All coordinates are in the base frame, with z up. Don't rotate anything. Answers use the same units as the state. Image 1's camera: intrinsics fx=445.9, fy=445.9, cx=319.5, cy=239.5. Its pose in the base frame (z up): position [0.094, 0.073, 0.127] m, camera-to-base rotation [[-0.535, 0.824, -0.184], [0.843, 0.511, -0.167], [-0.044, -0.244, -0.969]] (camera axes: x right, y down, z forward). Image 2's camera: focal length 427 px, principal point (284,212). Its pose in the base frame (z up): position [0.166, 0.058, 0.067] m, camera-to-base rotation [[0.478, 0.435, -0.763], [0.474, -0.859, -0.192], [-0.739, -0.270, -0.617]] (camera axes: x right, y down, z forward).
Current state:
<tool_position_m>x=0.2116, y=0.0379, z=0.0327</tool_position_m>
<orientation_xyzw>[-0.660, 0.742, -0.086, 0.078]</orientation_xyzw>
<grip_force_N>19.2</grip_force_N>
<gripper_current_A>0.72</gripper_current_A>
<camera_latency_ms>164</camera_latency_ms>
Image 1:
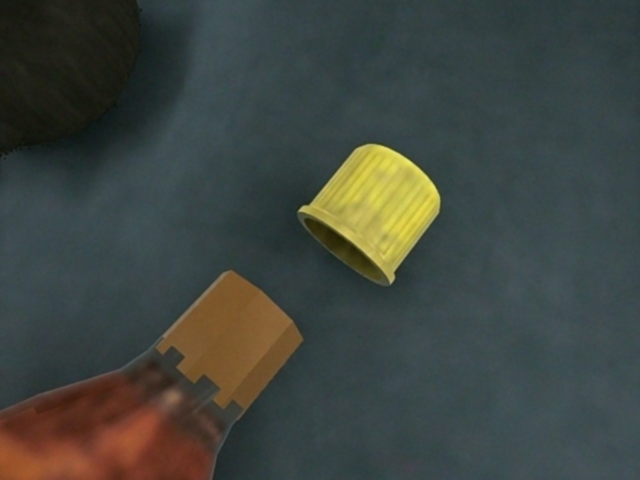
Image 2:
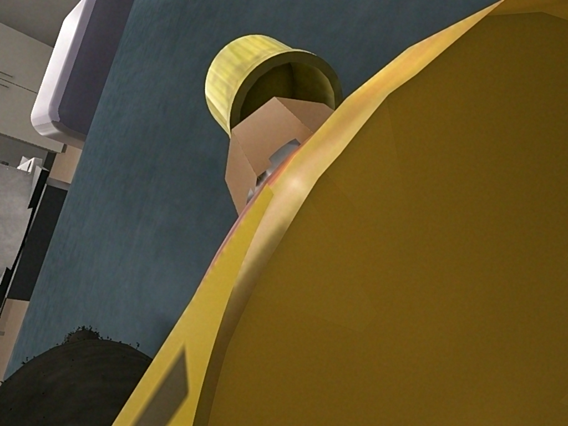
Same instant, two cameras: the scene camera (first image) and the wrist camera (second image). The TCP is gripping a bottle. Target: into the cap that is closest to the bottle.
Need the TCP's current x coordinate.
0.2116
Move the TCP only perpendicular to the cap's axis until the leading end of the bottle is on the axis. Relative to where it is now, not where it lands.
x=0.0006, y=0.0054, z=-0.0118
